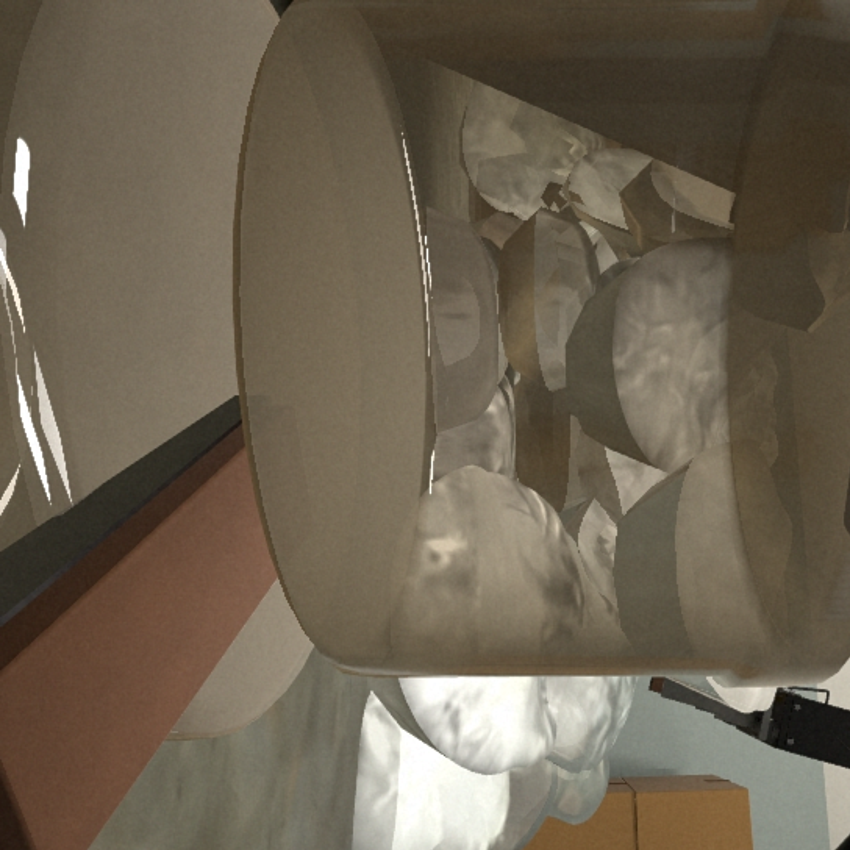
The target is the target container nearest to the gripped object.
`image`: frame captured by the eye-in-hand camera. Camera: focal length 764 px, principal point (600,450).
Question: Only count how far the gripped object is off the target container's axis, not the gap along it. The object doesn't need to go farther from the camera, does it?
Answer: No, it doesn't.
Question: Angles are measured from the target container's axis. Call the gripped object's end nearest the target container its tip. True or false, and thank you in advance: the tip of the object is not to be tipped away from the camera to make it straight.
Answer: True
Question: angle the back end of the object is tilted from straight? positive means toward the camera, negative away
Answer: +2°
